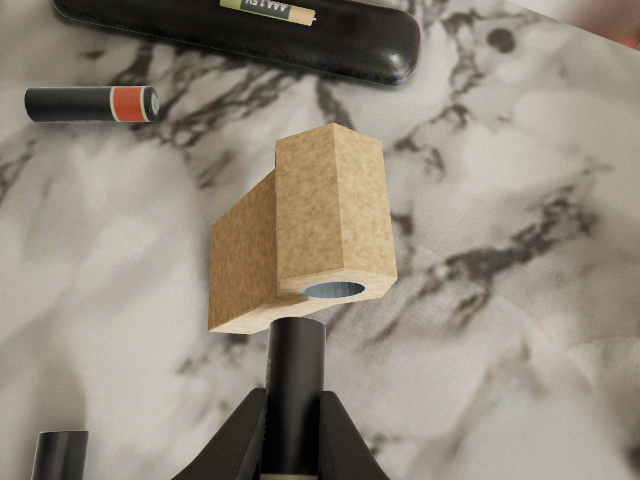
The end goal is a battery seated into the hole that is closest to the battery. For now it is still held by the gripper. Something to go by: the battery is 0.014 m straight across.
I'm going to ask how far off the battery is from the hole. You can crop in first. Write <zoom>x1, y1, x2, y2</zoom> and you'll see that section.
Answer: <zoom>160, 210, 430, 480</zoom>
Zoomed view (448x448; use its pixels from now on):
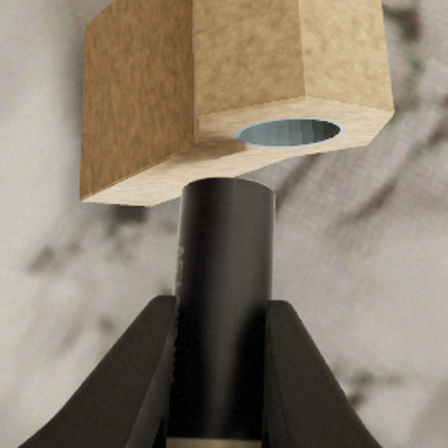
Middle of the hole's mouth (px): [289, 133]
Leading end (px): [228, 190]
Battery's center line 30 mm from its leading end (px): [216, 411]
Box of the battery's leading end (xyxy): [181, 175, 275, 203]
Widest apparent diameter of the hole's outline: 102 px
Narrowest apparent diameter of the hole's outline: 27 px
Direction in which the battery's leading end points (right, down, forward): [0.03, -0.89, 0.46]
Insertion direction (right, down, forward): [-0.05, -0.93, 0.37]
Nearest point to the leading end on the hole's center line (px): [293, 184]
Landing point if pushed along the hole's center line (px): [226, 139]
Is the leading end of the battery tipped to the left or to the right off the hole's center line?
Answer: Right
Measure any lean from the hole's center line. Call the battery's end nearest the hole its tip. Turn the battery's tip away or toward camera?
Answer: toward
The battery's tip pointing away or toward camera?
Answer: away
